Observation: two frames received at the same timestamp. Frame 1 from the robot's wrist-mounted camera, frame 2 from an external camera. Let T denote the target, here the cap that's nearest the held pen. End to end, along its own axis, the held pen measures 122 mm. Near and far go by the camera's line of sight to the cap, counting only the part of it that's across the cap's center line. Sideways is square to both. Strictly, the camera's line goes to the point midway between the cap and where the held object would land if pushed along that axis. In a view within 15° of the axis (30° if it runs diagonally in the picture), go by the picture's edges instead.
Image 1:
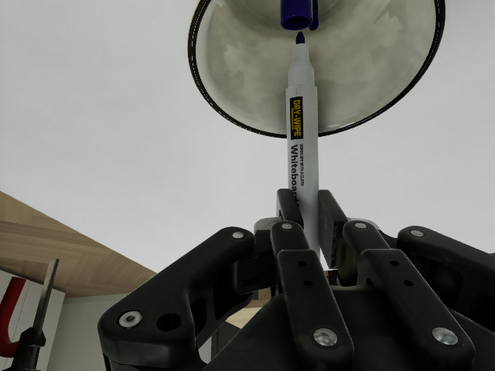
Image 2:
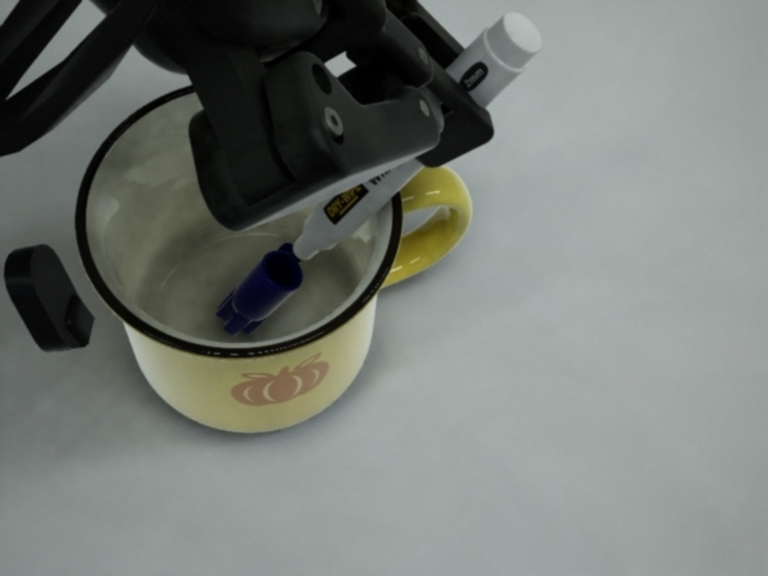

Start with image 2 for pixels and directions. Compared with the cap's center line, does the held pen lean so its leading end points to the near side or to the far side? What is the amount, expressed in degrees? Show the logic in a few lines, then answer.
If it were straight, the held pen would be seen about 42° from end-on
It's seen about 42° from end-on
Its back end leans 42 - 42 = 0°
Answer: 0°
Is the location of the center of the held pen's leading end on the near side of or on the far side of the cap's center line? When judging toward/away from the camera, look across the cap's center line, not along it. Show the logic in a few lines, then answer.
Image 2: leading end at (291, 261), cap at (282, 270)
Image 1: leading end at (300, 31), cap at (296, 23)
Let g be the gap along the axis, d the offset away from image 2's camera, and s the offset to the right in image 2
s ≈ 0.0 mm
In image 2 it looks 4.2 mm out along the axis: 0.66 g + 0.75 d = 4.2
In image 1 it looks 3.9 mm out along the axis: 0.9 g + 0.36 d + 0.26 s = 3.9
Solving: g = 3.2 mm, d = 2.8 mm
Answer: far side
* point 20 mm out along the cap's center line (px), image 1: (297, 63)
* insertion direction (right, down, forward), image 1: [-0.02, -1.00, 0.03]
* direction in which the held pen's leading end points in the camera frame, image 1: [-0.02, -1.00, 0.03]
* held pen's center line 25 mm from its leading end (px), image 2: (328, 224)
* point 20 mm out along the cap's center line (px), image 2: (311, 241)
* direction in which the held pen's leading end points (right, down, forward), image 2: [-0.54, 0.45, 0.71]
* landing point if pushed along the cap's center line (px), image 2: (287, 265)
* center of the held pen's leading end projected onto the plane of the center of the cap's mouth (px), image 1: (299, 25)
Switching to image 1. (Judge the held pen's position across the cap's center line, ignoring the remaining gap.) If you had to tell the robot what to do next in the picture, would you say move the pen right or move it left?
I'd say move it left.
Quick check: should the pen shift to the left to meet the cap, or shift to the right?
It should shift to the left.
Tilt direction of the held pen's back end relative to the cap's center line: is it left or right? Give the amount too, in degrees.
0°
